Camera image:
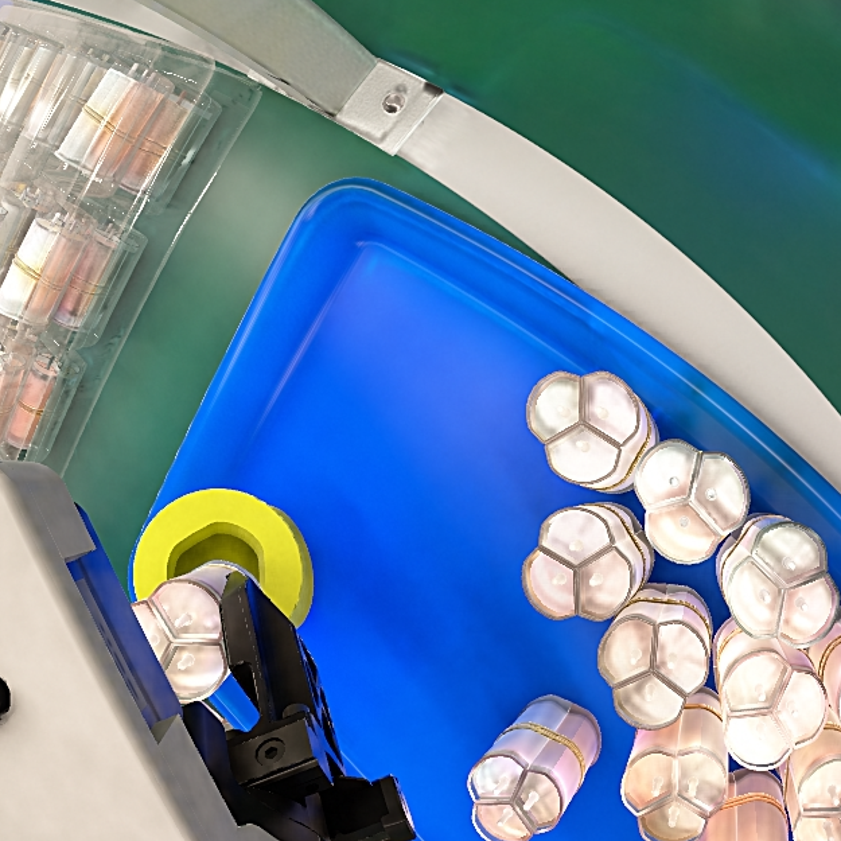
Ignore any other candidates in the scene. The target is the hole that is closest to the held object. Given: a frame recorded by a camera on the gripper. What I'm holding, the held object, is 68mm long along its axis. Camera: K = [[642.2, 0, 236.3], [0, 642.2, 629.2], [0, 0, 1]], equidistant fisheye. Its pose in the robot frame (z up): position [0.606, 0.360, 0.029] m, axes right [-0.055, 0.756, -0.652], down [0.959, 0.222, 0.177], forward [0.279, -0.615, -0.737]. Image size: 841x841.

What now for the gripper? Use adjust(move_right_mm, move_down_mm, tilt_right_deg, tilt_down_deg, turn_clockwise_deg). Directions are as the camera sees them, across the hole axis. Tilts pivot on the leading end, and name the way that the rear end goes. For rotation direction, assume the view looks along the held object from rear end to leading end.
adjust(0.7, -15.3, 10, -7, 0)
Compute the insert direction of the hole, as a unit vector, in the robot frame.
[0.25, -0.64, -0.73]
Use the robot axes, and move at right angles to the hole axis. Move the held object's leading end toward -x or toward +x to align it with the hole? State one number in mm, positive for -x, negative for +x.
15
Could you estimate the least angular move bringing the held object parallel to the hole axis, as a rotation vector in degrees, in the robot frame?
[-10, -7, 3]
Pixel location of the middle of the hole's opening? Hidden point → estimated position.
[218, 572]
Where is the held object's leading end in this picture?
[216, 612]
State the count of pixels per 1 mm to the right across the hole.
2.6
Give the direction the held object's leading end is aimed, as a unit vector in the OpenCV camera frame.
[0.16, -0.15, 0.98]
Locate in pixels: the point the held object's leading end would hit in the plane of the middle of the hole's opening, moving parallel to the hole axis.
[216, 612]
